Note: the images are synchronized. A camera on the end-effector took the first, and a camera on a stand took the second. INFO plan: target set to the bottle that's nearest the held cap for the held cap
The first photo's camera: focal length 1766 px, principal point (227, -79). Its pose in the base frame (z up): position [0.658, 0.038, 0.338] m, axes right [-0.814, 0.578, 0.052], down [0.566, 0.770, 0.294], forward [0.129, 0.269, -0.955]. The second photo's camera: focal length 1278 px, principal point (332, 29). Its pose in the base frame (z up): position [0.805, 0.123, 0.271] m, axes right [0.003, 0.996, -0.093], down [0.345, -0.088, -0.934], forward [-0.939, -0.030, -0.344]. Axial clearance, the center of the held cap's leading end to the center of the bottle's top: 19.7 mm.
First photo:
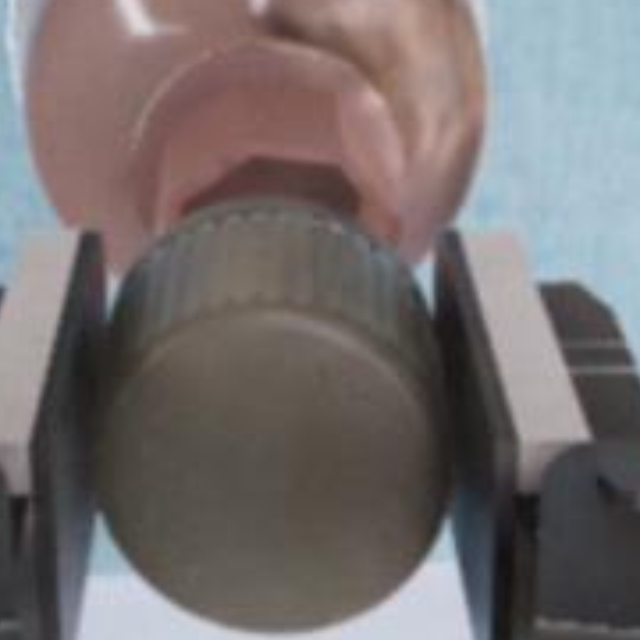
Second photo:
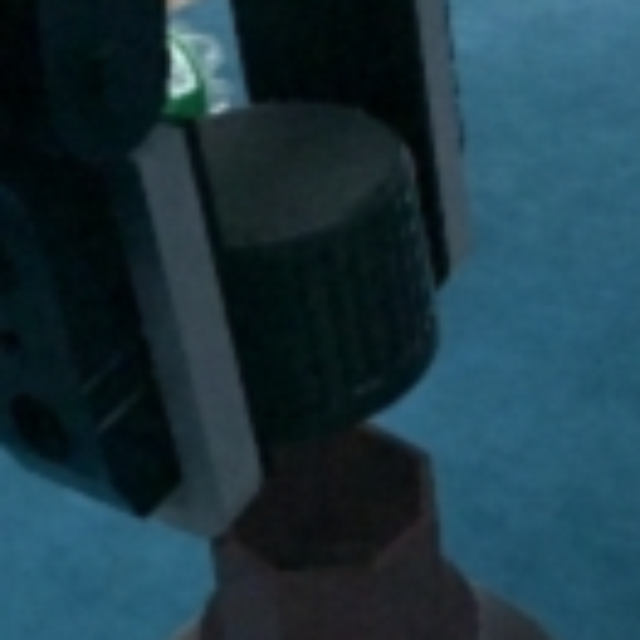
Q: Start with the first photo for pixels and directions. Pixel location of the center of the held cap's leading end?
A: (271, 354)

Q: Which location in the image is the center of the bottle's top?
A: (278, 254)

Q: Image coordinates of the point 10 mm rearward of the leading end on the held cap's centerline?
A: (271, 414)

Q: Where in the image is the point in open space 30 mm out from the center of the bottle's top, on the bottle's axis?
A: (307, 423)

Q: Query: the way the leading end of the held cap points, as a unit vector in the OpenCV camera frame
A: [0.02, -0.26, 0.96]

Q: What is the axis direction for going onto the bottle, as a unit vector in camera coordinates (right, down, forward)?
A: [-0.05, -0.29, 0.95]

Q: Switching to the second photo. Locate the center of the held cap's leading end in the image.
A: (286, 342)

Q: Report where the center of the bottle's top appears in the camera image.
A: (322, 493)

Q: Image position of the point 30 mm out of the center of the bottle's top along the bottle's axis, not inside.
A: (292, 241)

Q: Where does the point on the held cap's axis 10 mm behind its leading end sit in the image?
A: (267, 256)

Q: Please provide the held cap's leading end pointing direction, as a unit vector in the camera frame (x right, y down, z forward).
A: [0.16, 0.91, 0.38]

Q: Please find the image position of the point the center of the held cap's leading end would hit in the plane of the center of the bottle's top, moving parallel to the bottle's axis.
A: (306, 504)

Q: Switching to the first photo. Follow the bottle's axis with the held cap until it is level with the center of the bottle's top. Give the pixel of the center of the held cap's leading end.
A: (256, 250)

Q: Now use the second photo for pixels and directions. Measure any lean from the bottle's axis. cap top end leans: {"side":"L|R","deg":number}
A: {"side":"L","deg":4}

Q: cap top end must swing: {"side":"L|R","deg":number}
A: {"side":"R","deg":4}

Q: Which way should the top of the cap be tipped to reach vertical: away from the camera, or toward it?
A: away

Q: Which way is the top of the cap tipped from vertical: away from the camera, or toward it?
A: toward

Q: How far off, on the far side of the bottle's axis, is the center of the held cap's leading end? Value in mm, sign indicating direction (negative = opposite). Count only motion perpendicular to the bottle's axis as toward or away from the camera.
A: -1
